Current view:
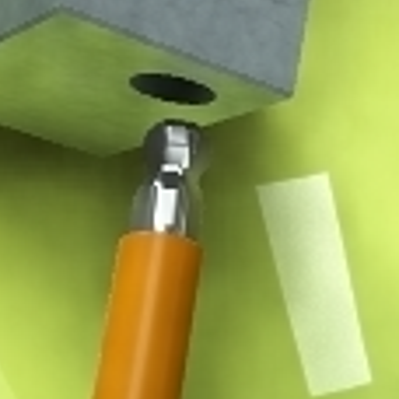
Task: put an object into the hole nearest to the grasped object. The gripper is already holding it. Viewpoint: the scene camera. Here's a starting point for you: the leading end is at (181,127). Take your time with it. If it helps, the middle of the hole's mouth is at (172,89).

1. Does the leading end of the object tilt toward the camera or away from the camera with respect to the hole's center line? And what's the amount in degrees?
5° away
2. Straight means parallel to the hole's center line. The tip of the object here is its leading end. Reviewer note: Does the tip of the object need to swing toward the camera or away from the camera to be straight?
The tip needs to swing 5° toward the camera.
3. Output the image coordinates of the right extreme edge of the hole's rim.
(216,97)
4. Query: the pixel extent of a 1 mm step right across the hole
10.8
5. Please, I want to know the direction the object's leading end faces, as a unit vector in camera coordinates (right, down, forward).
[0.07, -0.93, 0.35]
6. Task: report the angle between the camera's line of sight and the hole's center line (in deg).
72
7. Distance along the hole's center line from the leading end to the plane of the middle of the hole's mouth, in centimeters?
0.34 cm
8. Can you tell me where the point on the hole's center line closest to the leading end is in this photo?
(166,123)
